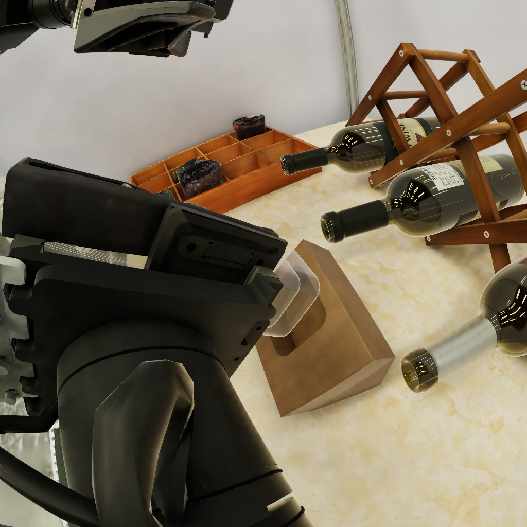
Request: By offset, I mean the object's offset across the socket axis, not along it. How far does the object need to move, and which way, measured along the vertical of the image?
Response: 13.9 mm toward the bottom
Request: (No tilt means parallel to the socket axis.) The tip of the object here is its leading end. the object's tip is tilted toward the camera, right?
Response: yes
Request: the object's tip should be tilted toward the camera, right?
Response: no
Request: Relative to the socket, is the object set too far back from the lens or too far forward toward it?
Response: Too far forward toward the lens, 1.7 mm.
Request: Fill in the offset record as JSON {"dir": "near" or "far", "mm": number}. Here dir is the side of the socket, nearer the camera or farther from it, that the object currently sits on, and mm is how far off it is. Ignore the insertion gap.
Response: {"dir": "near", "mm": 1.7}
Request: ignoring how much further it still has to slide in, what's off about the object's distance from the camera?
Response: it's too close
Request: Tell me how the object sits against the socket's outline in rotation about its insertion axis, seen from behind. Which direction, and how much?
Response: Counterclockwise, 10 degrees
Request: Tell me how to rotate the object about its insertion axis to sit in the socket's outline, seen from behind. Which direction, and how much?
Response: Clockwise, 10 degrees
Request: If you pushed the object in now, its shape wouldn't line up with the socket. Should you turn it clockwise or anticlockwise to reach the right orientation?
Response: Turn it clockwise.
